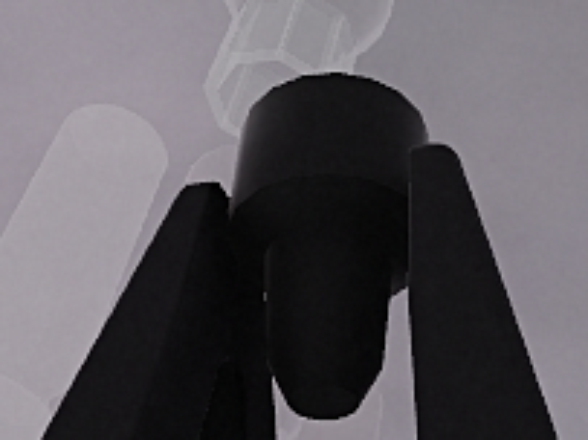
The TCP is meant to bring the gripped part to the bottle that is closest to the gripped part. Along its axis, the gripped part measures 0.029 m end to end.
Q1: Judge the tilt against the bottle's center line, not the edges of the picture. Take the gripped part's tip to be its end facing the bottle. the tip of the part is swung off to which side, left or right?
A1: left
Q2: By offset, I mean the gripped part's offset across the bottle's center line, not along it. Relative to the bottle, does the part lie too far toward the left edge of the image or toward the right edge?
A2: It lies too far toward the right edge.
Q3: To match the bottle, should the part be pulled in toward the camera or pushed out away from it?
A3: Pulled in
